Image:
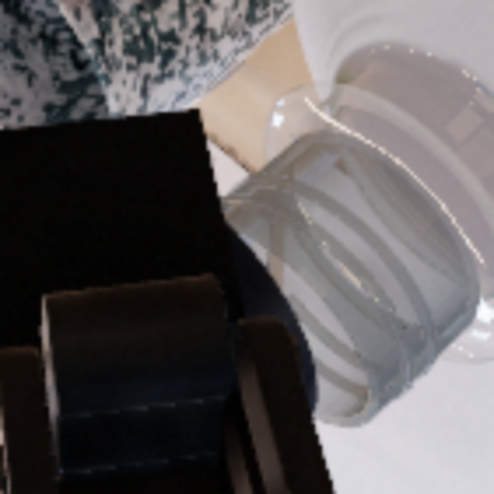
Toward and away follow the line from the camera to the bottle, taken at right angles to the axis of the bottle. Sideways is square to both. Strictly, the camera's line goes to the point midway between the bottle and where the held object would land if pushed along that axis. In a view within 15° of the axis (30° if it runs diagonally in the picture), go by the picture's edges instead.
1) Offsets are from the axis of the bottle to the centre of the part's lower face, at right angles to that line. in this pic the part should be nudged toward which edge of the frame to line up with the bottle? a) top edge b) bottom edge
b
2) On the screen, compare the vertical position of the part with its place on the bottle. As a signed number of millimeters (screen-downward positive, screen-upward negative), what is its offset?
-7.3 mm
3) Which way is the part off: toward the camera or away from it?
Toward the camera, 3.4 mm.
